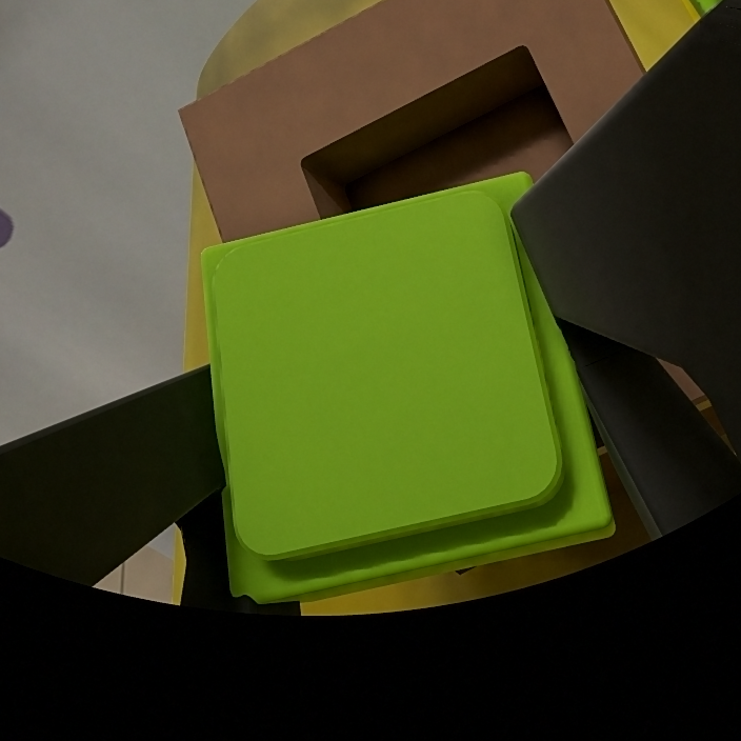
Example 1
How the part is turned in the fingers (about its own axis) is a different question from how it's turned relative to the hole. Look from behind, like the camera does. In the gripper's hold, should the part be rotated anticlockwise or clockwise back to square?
It should be rotated anticlockwise by 9.5 degrees.
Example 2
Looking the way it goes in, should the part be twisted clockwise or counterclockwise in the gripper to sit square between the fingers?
It should be twisted counterclockwise in the gripper.
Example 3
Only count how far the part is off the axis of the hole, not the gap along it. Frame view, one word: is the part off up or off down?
down
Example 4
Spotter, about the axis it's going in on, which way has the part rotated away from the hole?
Clockwise
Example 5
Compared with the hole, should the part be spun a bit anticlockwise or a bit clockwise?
anticlockwise
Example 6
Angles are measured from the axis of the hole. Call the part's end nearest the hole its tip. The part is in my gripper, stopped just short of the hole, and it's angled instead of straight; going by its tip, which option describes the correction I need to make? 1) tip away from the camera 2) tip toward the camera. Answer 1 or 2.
2
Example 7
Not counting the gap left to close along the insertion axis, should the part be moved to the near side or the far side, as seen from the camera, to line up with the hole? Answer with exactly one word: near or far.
far
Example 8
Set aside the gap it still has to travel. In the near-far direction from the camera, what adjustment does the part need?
Move it farther from the camera.
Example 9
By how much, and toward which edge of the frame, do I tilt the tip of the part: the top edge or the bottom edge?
10.2° toward the top edge
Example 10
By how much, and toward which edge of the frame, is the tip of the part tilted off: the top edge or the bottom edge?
10.2° toward the bottom edge
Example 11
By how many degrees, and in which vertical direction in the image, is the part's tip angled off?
10.2° down
